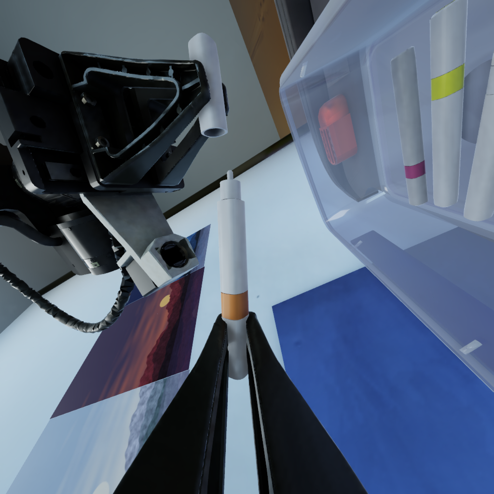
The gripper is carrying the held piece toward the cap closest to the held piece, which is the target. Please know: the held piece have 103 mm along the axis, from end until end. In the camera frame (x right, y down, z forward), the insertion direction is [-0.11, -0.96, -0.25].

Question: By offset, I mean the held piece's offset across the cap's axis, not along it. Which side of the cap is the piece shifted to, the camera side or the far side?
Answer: The camera side, 10 mm.

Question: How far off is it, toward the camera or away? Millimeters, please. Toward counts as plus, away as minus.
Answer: +10 mm

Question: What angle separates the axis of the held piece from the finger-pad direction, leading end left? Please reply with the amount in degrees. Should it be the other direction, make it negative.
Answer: 0.3

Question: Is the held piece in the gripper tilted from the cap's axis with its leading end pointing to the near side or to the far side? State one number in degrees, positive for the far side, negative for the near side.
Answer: 12.4

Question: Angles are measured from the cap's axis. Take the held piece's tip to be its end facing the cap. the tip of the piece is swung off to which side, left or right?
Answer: right

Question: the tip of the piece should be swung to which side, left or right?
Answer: left

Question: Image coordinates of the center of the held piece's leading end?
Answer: [229, 170]

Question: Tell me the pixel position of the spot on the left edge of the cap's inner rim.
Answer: [203, 133]

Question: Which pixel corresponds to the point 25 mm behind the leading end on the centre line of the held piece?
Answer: [231, 220]

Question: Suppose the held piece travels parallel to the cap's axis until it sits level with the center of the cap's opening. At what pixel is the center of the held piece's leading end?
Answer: [223, 123]

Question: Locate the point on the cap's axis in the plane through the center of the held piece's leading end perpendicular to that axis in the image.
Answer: [220, 174]

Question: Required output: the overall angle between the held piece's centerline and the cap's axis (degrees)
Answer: 13.5
